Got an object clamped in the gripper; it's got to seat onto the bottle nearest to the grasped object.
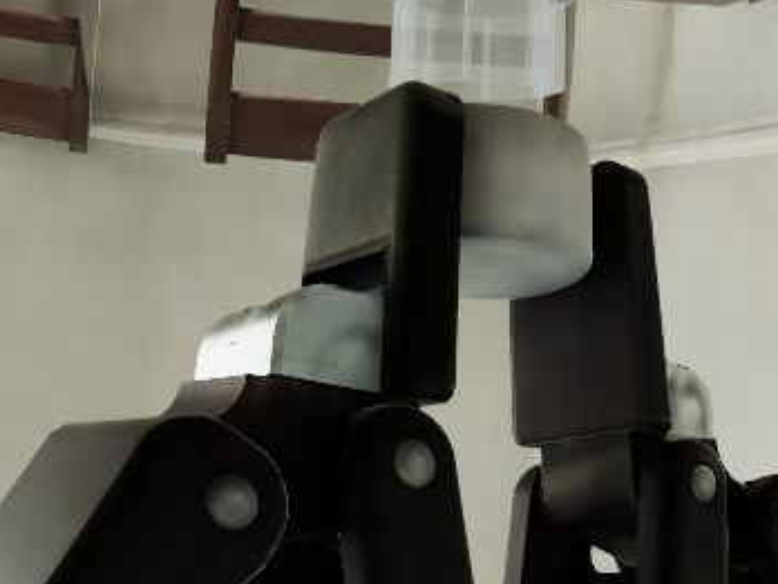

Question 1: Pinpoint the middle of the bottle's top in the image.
[475, 90]
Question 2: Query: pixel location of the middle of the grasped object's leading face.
[476, 152]
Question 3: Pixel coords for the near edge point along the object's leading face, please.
[477, 101]
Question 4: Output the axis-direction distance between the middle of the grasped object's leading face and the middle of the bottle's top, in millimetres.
9.3
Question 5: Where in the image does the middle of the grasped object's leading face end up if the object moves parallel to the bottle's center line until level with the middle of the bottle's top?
[477, 83]
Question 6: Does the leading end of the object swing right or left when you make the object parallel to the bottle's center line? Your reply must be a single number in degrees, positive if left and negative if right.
0
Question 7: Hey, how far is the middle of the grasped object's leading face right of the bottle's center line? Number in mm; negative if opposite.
0.3
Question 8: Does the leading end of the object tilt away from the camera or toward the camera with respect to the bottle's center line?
Away
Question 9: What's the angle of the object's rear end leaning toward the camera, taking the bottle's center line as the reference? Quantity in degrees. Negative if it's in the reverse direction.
21
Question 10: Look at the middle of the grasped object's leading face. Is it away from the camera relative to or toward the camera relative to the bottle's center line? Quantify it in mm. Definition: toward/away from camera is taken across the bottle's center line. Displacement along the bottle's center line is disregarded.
Unclear from this view: probably between 10.0 mm toward and 2.0 mm away. I'd look again from closer, or from another side.
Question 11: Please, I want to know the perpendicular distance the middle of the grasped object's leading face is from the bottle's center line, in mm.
7.6
